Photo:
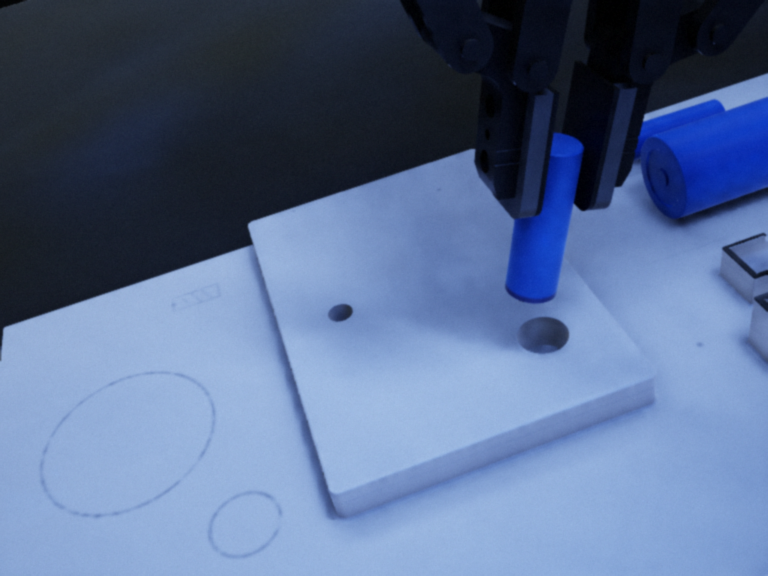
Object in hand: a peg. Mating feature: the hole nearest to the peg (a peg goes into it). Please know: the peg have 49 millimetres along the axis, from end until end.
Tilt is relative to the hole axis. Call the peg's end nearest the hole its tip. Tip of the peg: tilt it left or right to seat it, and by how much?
Right by 12°
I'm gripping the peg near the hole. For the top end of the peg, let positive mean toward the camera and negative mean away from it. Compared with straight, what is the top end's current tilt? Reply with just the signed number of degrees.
-9
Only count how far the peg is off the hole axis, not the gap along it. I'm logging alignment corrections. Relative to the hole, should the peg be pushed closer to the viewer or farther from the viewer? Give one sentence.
It should be pushed farther from the viewer.
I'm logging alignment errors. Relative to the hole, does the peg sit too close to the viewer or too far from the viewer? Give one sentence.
It sits too close to the viewer.
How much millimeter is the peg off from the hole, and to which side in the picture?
3 mm to the left
